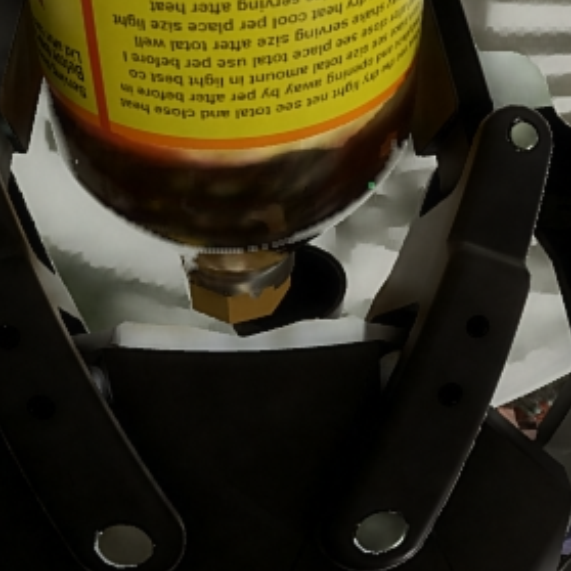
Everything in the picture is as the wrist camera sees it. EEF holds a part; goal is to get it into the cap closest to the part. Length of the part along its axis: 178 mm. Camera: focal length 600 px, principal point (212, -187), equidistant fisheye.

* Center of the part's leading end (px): (236, 284)
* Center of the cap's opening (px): (286, 283)
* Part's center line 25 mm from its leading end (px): (232, 220)
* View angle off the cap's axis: 37 degrees
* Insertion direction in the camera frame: [0.07, 0.99, 0.14]
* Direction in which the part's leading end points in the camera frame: [0.05, 0.99, 0.13]
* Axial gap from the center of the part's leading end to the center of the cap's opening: 7 mm
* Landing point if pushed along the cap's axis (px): (237, 299)

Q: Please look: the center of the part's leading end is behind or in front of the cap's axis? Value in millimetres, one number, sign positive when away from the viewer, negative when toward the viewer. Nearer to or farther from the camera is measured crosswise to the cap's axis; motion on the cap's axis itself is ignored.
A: -5

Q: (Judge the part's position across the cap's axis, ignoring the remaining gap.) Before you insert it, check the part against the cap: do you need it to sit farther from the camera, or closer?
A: Farther

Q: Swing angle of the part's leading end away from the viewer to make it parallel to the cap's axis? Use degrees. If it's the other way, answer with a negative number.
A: 1

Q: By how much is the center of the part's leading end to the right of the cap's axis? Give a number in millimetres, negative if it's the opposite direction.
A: -13

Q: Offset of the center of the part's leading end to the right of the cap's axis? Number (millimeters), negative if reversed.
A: -13

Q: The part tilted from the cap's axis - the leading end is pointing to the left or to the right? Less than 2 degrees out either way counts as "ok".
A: ok
